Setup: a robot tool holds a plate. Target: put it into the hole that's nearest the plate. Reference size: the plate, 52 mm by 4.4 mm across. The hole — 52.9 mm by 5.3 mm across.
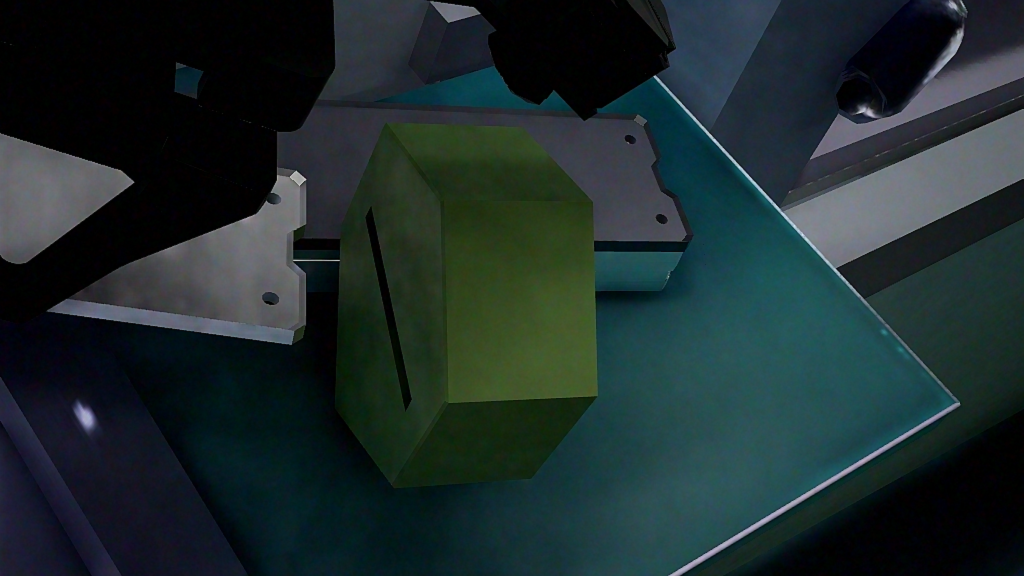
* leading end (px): (305, 254)
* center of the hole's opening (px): (387, 304)
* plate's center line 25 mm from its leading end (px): (197, 238)
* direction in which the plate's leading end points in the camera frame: [0.95, 0.15, 0.29]
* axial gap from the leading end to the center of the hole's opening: 17 mm
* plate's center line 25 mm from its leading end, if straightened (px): (197, 255)
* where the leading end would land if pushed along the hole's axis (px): (375, 254)
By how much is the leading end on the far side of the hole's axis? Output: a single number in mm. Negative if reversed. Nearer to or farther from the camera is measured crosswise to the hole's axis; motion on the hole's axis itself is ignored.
9
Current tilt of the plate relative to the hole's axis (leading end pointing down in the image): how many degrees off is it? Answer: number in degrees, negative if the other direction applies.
9
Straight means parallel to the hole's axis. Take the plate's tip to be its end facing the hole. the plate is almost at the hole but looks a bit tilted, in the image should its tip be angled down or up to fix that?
its tip should be angled up.
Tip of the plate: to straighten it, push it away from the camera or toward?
Away
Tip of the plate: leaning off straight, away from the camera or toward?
Toward
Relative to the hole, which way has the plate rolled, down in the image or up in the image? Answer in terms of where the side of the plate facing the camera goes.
up
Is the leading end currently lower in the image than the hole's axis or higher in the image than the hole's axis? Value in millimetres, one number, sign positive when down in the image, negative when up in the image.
-12
